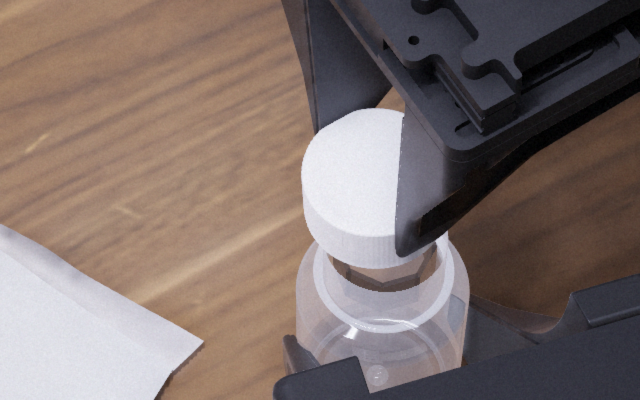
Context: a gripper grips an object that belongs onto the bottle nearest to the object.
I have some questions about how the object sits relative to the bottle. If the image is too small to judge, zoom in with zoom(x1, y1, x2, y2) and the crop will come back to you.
zoom(250, 90, 500, 340)
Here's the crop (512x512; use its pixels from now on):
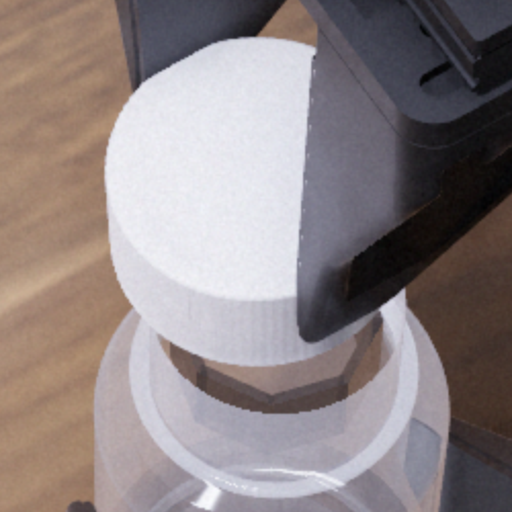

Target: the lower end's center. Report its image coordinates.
(258,235)

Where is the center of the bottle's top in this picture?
(277,311)

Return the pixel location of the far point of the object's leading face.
(265,106)

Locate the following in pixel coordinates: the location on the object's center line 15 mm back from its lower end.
(256,176)

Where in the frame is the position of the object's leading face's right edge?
(406,240)

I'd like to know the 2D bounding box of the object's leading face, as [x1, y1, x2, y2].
[109, 106, 407, 367]

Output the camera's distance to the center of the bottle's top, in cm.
65.9 cm

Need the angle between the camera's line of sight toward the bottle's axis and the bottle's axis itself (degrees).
30°

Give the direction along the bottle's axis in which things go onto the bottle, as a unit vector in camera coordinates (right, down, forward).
[-0.01, 0.52, 0.85]

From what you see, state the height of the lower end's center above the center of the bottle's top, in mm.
3 mm

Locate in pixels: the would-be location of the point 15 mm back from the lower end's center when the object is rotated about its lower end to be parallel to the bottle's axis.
(261,171)

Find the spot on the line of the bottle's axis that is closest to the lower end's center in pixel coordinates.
(278,297)

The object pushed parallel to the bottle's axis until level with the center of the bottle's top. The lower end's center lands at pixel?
(257,249)

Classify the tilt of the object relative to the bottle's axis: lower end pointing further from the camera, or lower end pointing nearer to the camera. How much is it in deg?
Further, 3°

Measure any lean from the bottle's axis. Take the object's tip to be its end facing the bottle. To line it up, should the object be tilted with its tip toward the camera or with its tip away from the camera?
Tilt it 3° with its tip toward the camera.

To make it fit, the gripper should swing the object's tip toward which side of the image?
Left

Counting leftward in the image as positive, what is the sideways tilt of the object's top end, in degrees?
2°

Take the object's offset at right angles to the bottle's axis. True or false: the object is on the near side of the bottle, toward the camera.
False

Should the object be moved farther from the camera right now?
No

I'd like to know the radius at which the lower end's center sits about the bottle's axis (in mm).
9 mm
